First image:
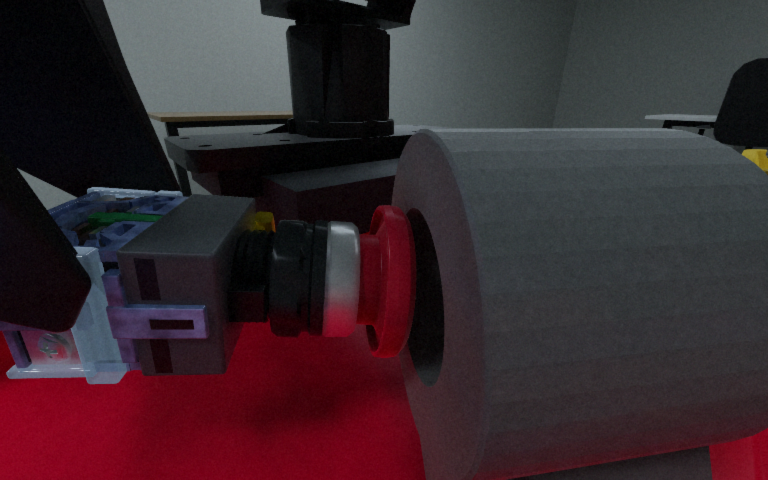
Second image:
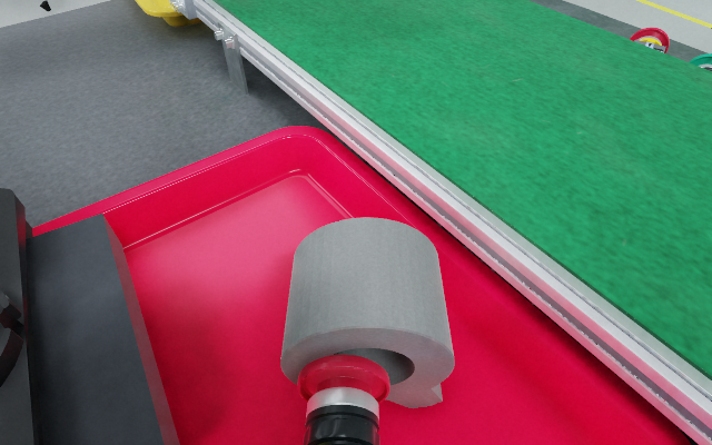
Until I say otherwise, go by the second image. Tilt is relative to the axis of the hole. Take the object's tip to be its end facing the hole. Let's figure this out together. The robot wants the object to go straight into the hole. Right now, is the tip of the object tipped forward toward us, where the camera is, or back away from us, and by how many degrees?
Back away from us, 6 degrees.
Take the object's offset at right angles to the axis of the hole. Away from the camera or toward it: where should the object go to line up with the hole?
Toward it
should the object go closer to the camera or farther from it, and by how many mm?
closer to the camera, 1.8 mm
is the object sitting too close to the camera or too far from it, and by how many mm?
too far from the camera, 1.8 mm
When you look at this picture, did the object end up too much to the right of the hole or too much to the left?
left
